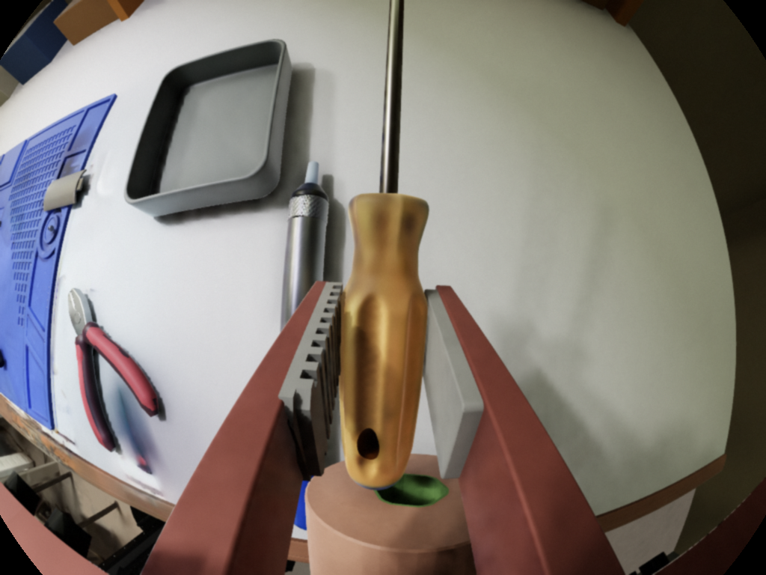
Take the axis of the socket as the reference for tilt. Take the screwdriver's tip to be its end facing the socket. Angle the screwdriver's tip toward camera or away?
toward

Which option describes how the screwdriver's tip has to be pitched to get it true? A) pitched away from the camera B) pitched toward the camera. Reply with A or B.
B

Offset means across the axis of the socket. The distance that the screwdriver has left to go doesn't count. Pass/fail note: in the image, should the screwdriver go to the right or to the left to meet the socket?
To the right

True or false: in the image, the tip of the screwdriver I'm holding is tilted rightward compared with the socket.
False

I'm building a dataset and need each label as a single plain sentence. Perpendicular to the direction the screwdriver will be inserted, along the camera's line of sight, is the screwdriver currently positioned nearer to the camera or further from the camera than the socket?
It is positioned nearer to the camera.

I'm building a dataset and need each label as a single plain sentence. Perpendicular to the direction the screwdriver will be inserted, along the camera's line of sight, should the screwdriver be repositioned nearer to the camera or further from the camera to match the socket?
It should be repositioned further from the camera.

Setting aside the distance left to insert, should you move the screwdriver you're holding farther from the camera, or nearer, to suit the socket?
Farther
